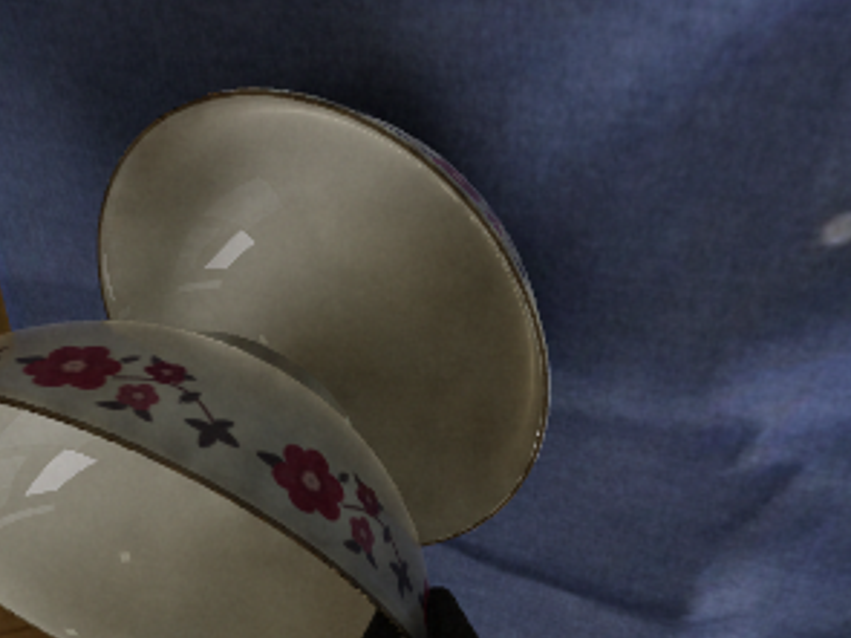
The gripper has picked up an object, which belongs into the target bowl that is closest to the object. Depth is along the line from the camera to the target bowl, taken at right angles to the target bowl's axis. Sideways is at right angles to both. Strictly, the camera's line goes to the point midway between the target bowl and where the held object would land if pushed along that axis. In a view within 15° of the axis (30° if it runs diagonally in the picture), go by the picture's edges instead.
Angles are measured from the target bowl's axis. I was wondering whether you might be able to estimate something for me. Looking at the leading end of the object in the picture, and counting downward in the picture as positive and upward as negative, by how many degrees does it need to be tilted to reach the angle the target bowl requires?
+13°
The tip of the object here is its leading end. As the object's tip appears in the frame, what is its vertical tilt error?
Tip tilted up
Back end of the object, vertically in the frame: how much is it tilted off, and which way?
13°, down
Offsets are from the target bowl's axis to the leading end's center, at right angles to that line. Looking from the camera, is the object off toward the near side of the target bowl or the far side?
Far side
